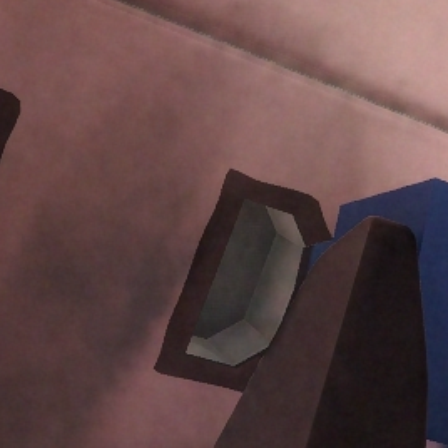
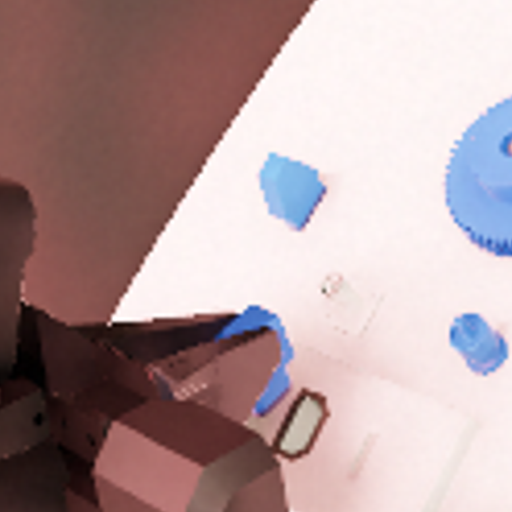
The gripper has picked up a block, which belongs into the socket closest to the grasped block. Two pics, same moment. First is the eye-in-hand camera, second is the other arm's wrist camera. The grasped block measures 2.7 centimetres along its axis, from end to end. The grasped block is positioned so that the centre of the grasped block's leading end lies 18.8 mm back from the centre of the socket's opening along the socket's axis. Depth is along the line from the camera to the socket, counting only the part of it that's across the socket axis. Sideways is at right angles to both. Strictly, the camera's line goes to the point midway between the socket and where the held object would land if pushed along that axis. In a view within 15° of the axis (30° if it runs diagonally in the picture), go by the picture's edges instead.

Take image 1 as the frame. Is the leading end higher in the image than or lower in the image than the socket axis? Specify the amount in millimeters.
Lower, 0.2 mm
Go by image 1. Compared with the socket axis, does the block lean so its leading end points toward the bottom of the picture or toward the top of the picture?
Down
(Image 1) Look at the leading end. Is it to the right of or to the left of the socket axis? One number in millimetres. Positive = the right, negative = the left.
0.5
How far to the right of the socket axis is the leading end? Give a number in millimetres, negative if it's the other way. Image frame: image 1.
0.5
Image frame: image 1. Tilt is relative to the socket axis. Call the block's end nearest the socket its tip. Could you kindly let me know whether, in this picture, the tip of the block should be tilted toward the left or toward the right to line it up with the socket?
The tip should be tilted toward the right.
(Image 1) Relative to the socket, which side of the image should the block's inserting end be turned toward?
Right
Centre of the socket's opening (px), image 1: (254, 288)
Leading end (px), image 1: (320, 337)
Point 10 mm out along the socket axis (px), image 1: (285, 312)
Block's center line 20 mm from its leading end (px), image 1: (427, 323)
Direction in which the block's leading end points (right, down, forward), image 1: [-0.52, 0.19, 0.83]
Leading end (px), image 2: (271, 398)
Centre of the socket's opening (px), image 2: (301, 426)
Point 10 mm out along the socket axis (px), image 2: (285, 411)
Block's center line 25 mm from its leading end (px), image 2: (244, 334)
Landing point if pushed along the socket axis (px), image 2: (303, 426)
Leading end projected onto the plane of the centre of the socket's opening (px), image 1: (258, 289)
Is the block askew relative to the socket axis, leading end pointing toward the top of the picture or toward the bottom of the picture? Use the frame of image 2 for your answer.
Down
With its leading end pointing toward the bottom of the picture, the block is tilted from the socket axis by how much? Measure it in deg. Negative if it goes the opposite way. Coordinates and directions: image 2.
20
